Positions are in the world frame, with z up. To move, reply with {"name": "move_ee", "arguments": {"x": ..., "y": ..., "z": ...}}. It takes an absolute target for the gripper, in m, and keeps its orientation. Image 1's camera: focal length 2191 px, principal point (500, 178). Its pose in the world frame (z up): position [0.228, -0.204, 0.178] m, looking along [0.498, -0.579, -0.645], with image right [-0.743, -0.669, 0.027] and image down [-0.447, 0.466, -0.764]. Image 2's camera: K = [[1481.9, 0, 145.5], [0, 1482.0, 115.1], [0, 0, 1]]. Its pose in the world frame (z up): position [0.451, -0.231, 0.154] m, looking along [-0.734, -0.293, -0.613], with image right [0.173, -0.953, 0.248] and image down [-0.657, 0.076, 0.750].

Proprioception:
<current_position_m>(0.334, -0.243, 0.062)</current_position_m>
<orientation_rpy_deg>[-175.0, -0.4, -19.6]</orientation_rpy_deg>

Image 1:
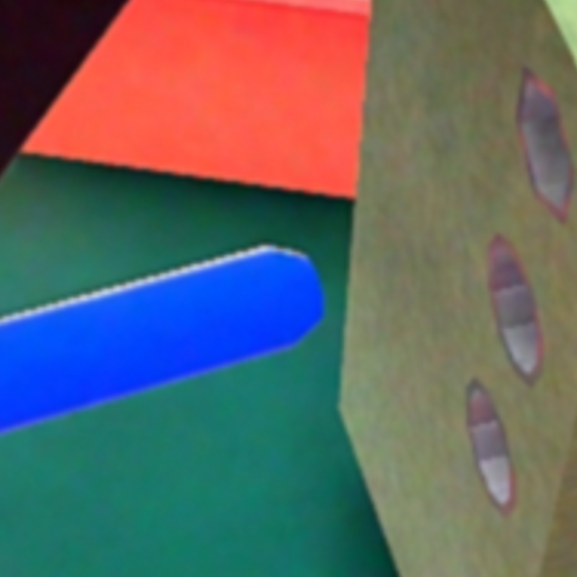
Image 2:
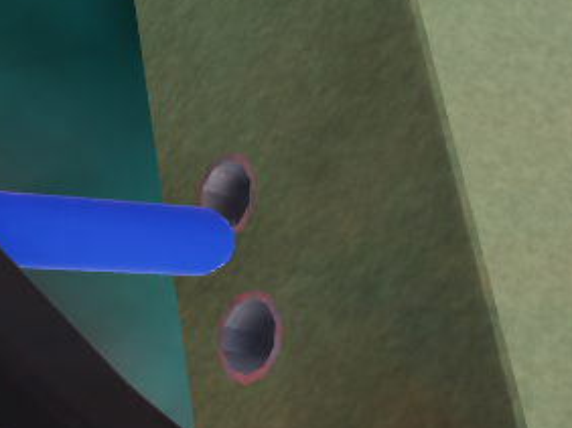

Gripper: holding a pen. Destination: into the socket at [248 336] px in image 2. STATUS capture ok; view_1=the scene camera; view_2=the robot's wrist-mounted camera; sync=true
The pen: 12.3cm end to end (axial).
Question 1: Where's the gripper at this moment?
(0.334, -0.243, 0.062)
